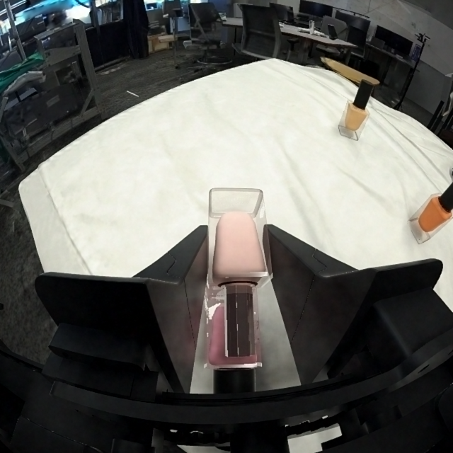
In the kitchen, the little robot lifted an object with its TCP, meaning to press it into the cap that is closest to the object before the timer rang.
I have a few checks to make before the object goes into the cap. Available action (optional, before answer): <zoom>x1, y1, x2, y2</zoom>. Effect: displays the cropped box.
<zoom>170, 250, 310, 390</zoom>
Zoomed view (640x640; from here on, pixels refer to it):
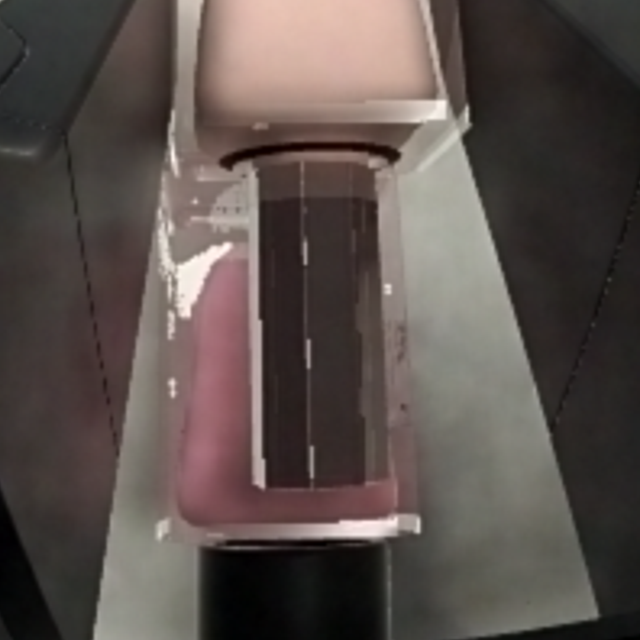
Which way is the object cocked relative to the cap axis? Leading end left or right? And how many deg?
0 degrees
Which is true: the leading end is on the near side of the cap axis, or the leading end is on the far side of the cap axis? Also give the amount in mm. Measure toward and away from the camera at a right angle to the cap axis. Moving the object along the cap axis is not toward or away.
Unclear from this view: somewhere between 9.0 mm to the near side and 14.0 mm to the far side. A closer look or another angle would help.
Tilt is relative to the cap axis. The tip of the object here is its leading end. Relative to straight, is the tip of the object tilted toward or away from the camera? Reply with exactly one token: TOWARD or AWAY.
AWAY
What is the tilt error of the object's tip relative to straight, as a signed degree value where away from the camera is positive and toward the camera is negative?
+7°
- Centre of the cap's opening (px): [292, 542]
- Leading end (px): [321, 482]
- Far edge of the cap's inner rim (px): [293, 538]
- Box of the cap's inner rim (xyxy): [211, 538, 373, 547]
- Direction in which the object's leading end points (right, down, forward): [0.02, 0.90, -0.44]
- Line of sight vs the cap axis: 87 degrees
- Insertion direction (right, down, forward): [0.01, 0.83, -0.55]
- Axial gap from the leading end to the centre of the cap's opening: 5.6 mm
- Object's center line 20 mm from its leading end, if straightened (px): [316, 284]
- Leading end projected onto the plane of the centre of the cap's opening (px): [322, 539]
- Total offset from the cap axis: 6.3 mm
